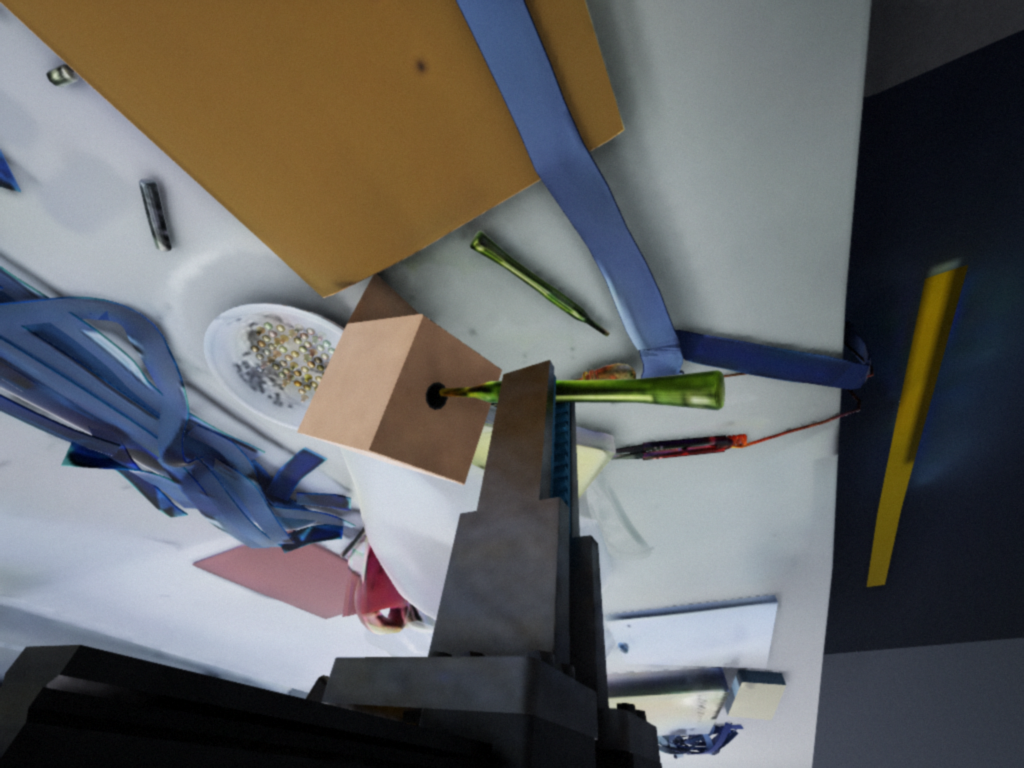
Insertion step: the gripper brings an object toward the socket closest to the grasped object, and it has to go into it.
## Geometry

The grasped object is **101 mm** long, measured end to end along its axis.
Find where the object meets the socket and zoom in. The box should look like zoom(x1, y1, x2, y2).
zoom(380, 330, 480, 430)
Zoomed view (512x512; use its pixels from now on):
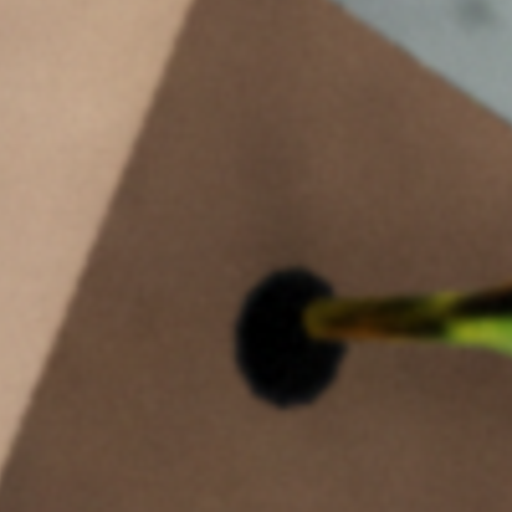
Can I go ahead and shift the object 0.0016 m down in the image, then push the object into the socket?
No. Tilt the object's rear end 3° down in the image and 6° closer to the camera, pivoting on its leading end. Then make that move, and guide it straight in.
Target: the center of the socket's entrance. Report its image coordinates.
(291,338)
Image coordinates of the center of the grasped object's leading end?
(318,319)
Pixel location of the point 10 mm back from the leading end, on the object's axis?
(413,318)
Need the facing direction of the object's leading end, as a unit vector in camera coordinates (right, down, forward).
[-0.81, 0.02, 0.58]
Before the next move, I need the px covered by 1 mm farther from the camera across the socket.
10.1
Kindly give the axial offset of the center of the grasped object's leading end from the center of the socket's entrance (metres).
0.0027
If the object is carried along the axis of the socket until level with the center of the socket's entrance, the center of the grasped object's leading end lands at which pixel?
(296,317)
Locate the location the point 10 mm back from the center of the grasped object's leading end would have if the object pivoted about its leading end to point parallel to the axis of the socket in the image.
(403,325)
